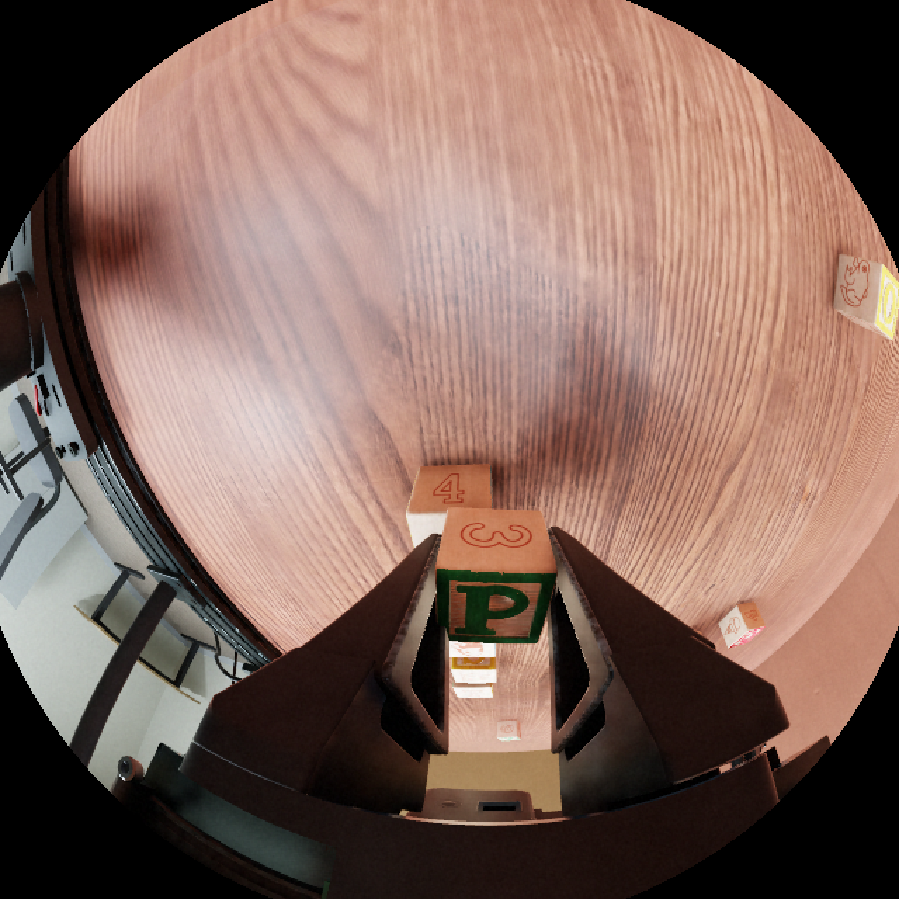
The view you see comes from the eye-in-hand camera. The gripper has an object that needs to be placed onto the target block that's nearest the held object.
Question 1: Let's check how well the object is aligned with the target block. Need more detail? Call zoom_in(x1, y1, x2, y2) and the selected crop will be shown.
zoom_in(320, 380, 640, 700)
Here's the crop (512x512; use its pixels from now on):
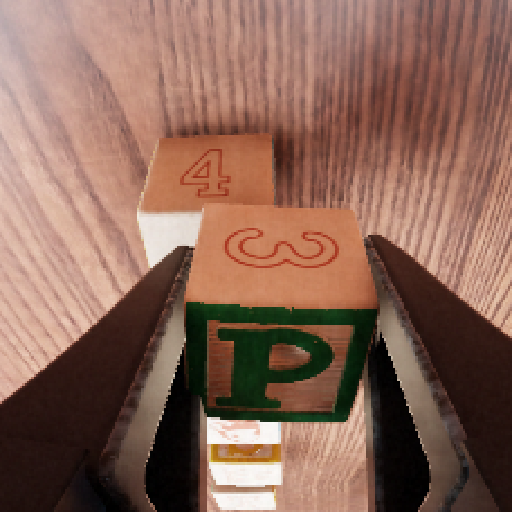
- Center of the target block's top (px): (210, 262)
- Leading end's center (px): (274, 265)
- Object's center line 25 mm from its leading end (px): (275, 352)
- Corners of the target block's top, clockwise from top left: (134, 214), (275, 211), (277, 301), (157, 302)
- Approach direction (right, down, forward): [0.08, -0.52, 0.85]
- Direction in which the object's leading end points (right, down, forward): [0.10, -0.36, 0.93]
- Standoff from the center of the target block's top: 6.7 mm
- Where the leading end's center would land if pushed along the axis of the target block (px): (274, 242)
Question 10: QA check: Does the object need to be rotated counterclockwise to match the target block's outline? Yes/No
Yes
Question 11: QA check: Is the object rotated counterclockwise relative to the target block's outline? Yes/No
No
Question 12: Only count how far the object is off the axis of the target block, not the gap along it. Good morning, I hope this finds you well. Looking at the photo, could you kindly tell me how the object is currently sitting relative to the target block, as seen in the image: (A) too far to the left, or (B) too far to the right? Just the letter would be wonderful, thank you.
B
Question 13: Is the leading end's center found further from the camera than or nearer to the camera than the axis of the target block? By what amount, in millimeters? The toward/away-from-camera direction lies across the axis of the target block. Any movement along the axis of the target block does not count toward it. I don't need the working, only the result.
Nearer, 7.2 mm
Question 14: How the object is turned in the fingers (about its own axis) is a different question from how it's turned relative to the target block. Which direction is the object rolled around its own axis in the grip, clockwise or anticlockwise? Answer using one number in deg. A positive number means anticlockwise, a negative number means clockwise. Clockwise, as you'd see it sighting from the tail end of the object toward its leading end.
-6.2
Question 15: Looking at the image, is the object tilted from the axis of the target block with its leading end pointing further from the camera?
Yes
